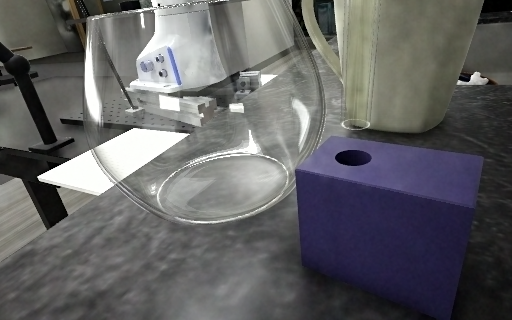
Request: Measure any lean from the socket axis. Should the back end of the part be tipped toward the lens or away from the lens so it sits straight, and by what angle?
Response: Away from the lens, 2.6°
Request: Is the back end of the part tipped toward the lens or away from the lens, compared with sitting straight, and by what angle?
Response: Toward the lens, 2.6°
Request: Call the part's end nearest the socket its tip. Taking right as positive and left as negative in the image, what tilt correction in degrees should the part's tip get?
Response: 2.0°
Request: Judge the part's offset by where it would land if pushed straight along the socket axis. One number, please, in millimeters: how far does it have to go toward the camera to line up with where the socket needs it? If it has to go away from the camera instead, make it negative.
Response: +9 mm
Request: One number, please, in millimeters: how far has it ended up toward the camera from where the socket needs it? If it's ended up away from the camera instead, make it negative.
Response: -9 mm
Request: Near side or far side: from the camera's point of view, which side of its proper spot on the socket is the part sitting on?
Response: Far side
